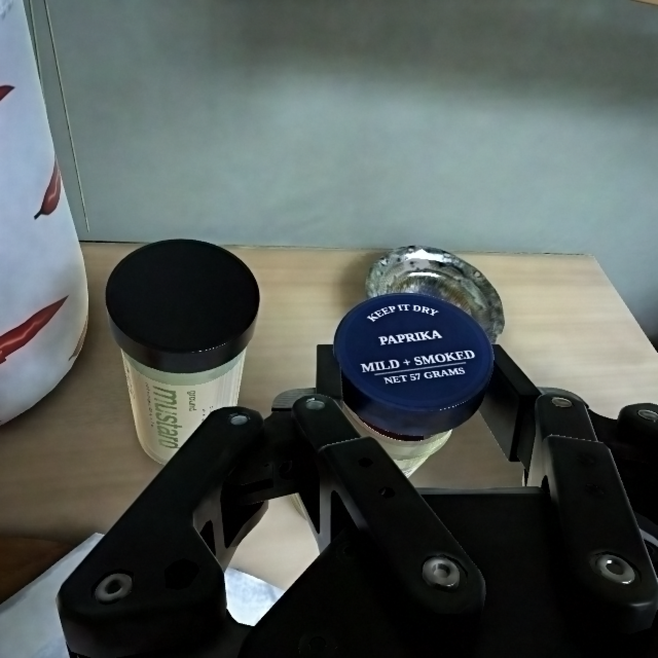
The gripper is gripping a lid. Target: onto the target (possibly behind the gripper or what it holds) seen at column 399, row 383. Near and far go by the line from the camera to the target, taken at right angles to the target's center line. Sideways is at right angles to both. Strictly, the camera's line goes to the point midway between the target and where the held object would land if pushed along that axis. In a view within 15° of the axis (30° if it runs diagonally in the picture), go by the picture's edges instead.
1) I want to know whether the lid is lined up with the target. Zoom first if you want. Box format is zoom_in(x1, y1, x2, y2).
zoom_in(260, 270, 540, 550)
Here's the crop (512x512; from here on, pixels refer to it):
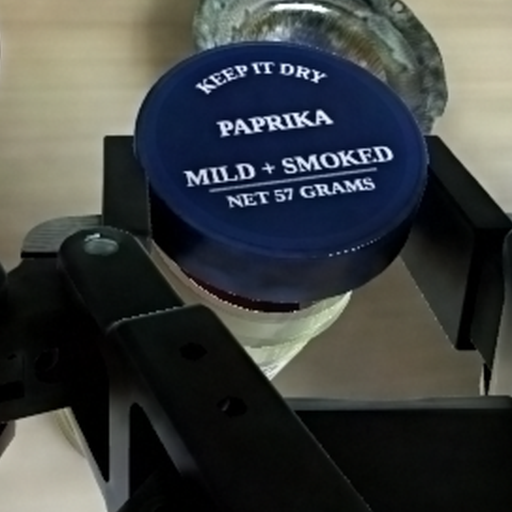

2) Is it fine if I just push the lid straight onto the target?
No. Tilt the lid's back end 14° right, pivoting on its leading end. Move the lid 0.9 mm towards the camera. Then slide it straight on.
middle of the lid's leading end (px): (270, 182)
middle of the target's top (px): (256, 207)
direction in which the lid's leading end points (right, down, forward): [-0.01, 0.69, 0.72]
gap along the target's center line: 7.7 mm
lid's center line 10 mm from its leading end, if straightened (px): (291, 152)
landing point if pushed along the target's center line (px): (256, 203)
